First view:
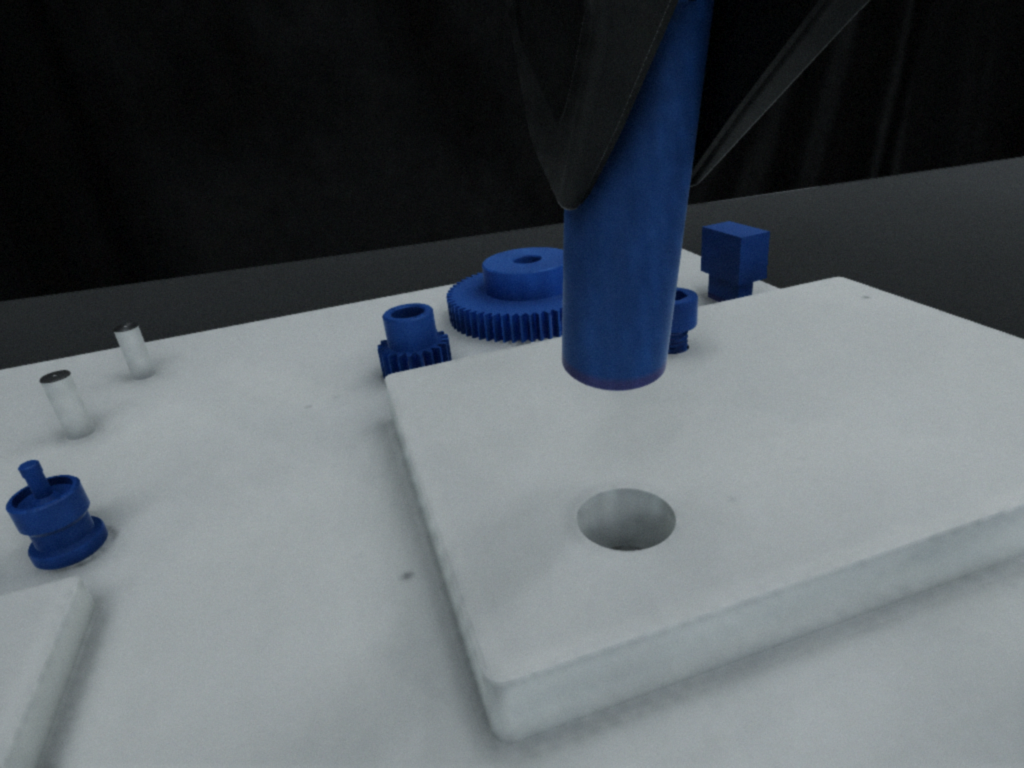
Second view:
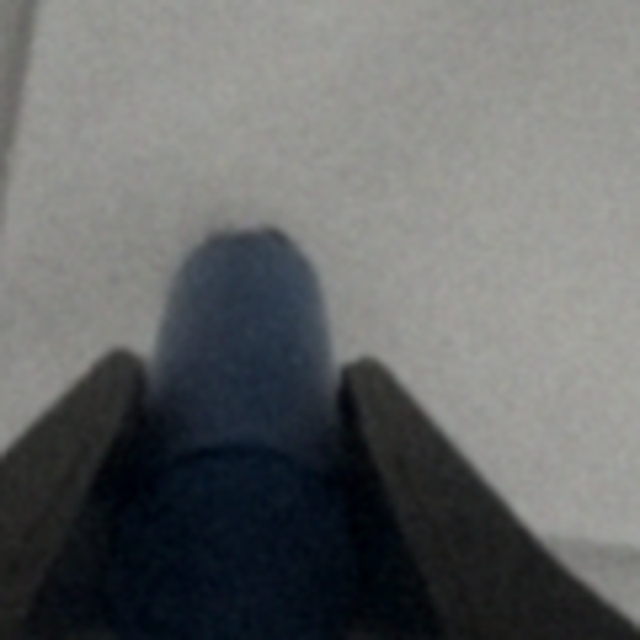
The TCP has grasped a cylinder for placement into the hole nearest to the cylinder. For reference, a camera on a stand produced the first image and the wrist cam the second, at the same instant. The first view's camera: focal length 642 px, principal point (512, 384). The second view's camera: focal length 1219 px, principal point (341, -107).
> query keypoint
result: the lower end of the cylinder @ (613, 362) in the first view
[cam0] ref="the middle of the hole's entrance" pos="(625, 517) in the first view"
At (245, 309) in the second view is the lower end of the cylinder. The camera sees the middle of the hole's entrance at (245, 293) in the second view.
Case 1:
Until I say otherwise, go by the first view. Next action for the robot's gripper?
Swing the cylinder's back end 5 deg to the left and 9 deg further from the camera, pivoting on its leading end. Shift the cylinder 1.3 mm to the right and 1.7 mm nearer to the camera. Then guide it straight in.
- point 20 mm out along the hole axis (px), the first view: (623, 417)
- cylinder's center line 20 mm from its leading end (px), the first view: (621, 242)
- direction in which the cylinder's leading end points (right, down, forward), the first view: [0.03, 0.81, 0.59]
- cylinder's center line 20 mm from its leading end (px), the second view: (241, 386)
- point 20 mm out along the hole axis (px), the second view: (246, 317)
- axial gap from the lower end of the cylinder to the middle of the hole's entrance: 29.0 mm
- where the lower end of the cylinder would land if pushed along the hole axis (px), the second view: (244, 275)
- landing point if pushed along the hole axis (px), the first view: (618, 510)
